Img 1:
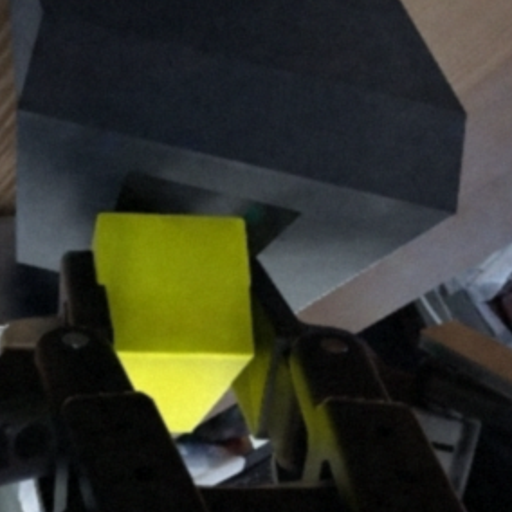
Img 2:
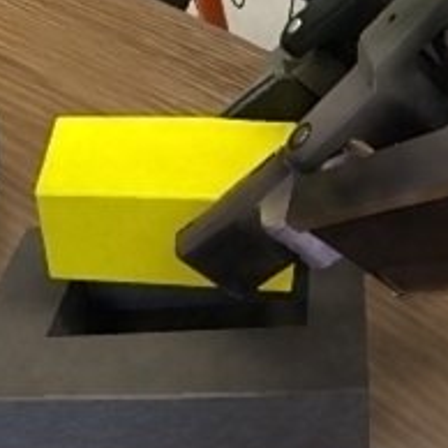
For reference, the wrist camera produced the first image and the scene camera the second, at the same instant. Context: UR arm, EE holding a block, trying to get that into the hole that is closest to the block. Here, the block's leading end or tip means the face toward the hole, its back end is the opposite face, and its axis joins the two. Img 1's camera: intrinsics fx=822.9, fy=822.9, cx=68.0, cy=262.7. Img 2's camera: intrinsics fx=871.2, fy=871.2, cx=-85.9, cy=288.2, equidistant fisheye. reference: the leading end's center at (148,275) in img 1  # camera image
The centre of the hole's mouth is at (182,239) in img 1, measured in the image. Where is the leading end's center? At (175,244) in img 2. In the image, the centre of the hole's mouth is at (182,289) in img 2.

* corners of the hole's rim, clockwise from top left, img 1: (127,170), (303,212), (221,289), (95,259)
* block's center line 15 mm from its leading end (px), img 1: (151,337)
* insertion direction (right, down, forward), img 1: [0.22, -0.94, 0.27]
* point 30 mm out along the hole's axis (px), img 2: (160,185)
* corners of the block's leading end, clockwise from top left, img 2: (71,201), (291,210), (291,294), (50,279)
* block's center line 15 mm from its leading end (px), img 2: (173,200)
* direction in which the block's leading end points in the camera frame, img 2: [0.24, 0.68, 0.70]
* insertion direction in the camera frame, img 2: [0.33, 0.82, 0.48]
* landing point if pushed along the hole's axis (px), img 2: (182,276)
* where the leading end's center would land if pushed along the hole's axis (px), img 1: (157,235)

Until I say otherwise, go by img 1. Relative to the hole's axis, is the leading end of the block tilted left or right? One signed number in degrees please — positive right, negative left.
-13

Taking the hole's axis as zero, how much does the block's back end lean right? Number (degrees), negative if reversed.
13

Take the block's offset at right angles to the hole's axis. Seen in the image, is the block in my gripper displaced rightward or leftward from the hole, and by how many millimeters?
Leftward, 6 mm

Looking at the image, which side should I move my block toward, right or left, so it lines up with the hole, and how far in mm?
Right, 6 mm

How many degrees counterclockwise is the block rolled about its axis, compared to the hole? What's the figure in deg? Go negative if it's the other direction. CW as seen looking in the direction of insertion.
1

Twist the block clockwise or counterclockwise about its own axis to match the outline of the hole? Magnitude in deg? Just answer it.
1° clockwise

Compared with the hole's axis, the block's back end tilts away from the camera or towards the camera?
towards
